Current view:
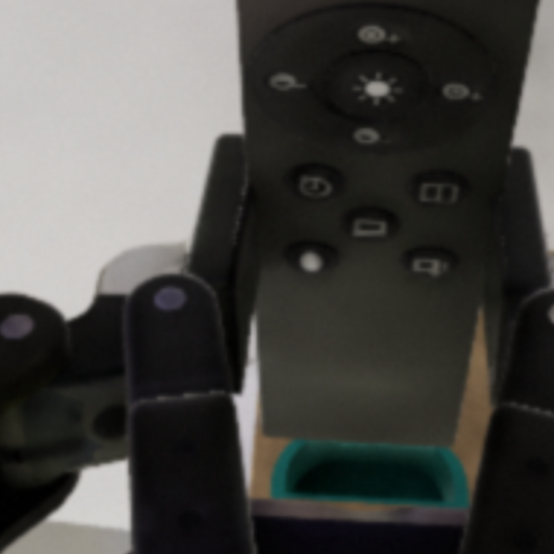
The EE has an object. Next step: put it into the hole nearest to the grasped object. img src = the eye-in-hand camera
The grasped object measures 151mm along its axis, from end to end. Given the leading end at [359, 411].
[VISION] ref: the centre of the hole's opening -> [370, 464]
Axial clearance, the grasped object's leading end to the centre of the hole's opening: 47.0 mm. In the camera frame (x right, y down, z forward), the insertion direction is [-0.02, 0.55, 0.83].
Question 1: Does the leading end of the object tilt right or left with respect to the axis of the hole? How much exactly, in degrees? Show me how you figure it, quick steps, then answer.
Leading end at [359, 411]
50 mm back along its center line: [367, 280]
If it were straight, that would be at [363, 324]
The difference has a component of 4.3 px right
At about 5.9 px/mm, that's 4.3 / 5.9 = 0.7 mm
Its tail end leans asin(0.7 / 50) = 1° that way, so its leading end points left
=> left, 1 degree
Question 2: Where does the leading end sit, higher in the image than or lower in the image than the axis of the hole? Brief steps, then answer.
Leading end at [359, 411], hole at [370, 464]
Gap along the axis ≈ 47.0 mm
Pushed straight in, it lands at [356, 471]
Its miss has a component of 6.3 px down in the image
Scale that way ≈ 4.49 px/mm
Offset = 6.3 / 4.49 = 1.4 mm
=> lower
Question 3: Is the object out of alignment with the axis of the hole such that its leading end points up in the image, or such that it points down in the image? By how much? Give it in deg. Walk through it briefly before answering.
Leading end at [359, 411]
50 mm back along its center line: [367, 280]
If it were straight, that would be at [363, 324]
The difference has a component of 45.9 px up in the image
At about 5.67 px/mm, that's 45.9 / 5.67 = 8.1 mm
Its tail end leans asin(8.1 / 50) = 9° that way, so its leading end points down in the image
=> down, 9 degrees
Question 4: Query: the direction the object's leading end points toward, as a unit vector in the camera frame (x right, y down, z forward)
[-0.03, 0.68, 0.73]
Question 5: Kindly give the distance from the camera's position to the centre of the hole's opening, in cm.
32.0 cm
